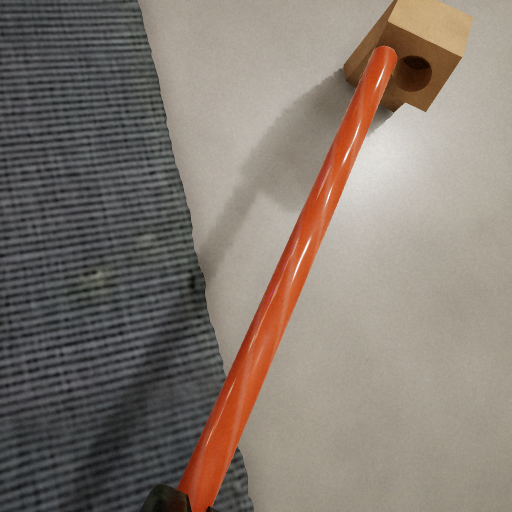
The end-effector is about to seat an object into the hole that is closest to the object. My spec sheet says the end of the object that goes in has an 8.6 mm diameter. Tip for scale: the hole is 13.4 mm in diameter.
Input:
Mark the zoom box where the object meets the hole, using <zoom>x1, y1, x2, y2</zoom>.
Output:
<zoom>320, 0, 470, 150</zoom>
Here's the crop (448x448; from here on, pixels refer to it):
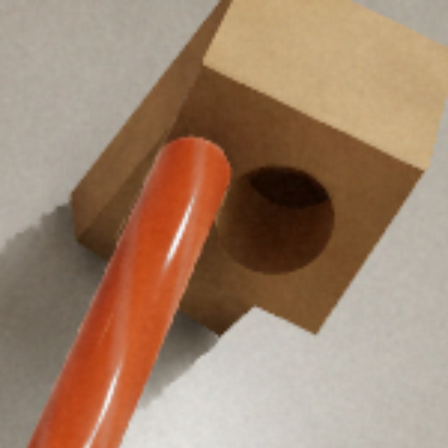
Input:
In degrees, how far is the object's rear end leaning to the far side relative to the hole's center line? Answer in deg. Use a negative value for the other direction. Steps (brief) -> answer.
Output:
If it were straight, the object would be seen about 27° from end-on
It's seen about 41° from end-on
Its rear end leans 41 - 27 = 14° to the far side, so its leading end points to the near side
Answer: 14
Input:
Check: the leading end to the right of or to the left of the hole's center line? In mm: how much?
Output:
left, 10.8 mm
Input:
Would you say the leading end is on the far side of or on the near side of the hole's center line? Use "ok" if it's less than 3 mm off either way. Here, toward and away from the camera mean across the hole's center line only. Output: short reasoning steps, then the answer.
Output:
Leading end at (193, 167), hole at (274, 221)
Gap along the axis ≈ 5.4 mm
Pushed straight in, it lands at (203, 145)
Its miss has a component of 47.3 px to the near side
Scale that way ≈ 8.45 px/mm
Offset = 47.3 / 8.45 = 5.6 mm
Answer: near side
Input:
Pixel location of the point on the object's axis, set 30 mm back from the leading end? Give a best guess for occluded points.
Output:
(111, 357)
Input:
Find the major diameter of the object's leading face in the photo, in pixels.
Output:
77 px
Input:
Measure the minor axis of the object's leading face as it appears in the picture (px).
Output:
63 px
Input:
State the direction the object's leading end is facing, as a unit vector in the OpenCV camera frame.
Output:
[0.39, -0.82, 0.41]
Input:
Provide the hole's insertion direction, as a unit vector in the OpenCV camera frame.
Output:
[0.37, -0.70, 0.61]
